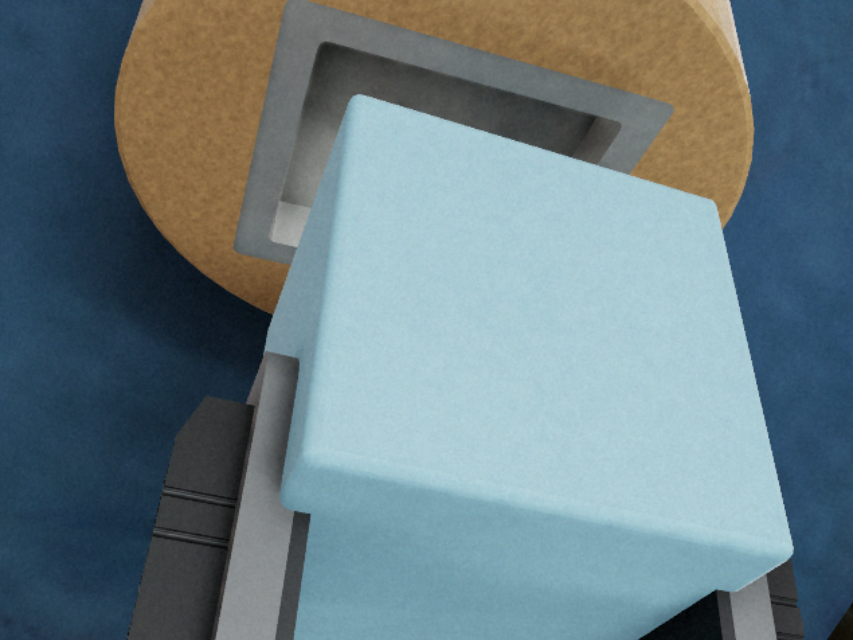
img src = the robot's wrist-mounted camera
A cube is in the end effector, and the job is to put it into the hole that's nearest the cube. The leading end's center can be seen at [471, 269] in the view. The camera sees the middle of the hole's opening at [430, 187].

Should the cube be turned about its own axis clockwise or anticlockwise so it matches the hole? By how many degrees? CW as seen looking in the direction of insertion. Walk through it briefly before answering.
Across its leading end, its midline runs from [303, 225] to [625, 310]
Matched to the hole, that would run from [302, 229] to [628, 306]
So it's rolled about 2° clockwise
Answer: anticlockwise, 2 degrees
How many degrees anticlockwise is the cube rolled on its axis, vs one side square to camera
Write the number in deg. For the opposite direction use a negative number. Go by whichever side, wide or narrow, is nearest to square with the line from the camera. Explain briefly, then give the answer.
Across its leading end, its midline runs from [303, 225] to [625, 310]
Square to the camera, that would run from [300, 268] to [646, 270]
So it's rolled about 21° clockwise
Answer: -21
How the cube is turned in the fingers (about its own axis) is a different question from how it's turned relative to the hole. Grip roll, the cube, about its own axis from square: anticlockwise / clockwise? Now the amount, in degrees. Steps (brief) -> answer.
Across its leading end, its midline runs from [303, 225] to [625, 310]
Square in the fingers, that would run from [303, 225] to [626, 309]
So it's rolled about 0°
Answer: 0 degrees
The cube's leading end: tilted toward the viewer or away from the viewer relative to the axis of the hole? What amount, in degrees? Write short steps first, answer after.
If it were straight, the cube would be seen about 52° from end-on
It's seen about 48° from end-on
Its rear end leans 52 - 48 = 4° toward the viewer, so its leading end points away from the viewer
Answer: away, 4 degrees
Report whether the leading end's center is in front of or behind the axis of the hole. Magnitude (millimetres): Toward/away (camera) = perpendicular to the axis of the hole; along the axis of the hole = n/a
in front, 17.0 mm
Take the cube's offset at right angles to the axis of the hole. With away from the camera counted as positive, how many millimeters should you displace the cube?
17.0 mm
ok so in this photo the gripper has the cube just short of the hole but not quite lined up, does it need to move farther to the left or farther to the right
farther to the left
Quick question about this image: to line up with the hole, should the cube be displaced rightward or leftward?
It should be displaced leftward.
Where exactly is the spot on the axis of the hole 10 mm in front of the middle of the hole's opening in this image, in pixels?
[427, 230]
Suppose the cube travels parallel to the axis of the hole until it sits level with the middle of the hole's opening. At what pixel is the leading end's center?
[475, 117]
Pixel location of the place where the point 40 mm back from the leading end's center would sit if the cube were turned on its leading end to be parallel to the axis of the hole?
[465, 533]
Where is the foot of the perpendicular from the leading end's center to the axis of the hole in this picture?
[421, 332]
